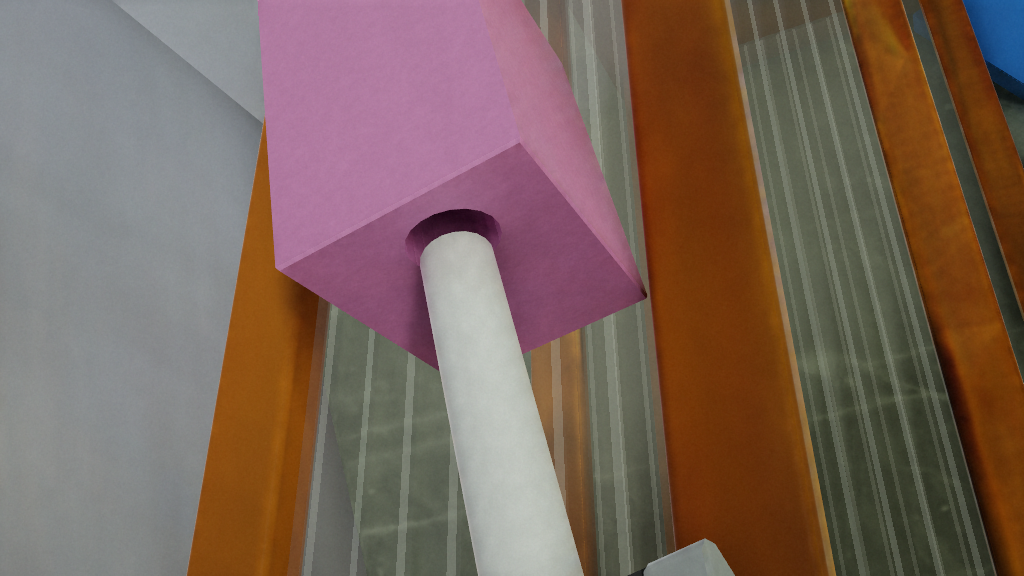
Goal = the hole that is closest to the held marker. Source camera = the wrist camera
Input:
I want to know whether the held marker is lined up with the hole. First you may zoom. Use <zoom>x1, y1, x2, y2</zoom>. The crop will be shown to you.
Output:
<zoom>170, 146, 600, 576</zoom>
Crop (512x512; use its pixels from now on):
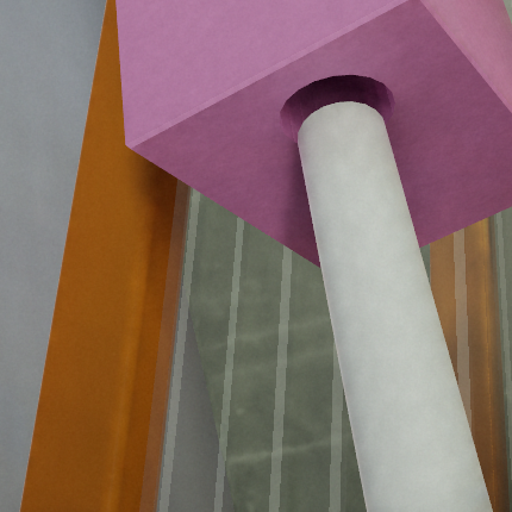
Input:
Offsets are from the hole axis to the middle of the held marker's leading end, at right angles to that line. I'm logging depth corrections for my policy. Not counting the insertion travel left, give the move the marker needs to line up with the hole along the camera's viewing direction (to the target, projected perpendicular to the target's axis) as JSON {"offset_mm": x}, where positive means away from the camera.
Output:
{"offset_mm": -1.6}
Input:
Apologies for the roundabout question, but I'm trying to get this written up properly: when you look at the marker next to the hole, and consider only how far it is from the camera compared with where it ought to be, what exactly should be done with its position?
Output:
Move it closer to the camera
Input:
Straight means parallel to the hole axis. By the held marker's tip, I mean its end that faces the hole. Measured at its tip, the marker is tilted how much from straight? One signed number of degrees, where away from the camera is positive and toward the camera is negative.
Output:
+9°
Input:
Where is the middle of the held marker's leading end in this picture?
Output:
(341,134)
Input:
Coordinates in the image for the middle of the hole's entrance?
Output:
(337,113)
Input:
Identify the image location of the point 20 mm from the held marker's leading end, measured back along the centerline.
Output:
(376,282)
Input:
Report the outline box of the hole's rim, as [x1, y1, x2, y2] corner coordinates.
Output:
[279, 75, 394, 148]
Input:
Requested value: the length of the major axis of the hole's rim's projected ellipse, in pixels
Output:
117
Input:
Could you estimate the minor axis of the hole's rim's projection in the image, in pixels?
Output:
71
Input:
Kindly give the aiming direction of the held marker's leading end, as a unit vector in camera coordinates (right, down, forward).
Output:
[-0.21, -0.71, 0.67]
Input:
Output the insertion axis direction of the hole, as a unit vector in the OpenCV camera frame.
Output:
[-0.21, -0.81, 0.54]
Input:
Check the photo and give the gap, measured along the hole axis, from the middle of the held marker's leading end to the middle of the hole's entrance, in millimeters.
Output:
1.7
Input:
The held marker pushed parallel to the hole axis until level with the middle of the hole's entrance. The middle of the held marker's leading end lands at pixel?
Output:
(339,122)
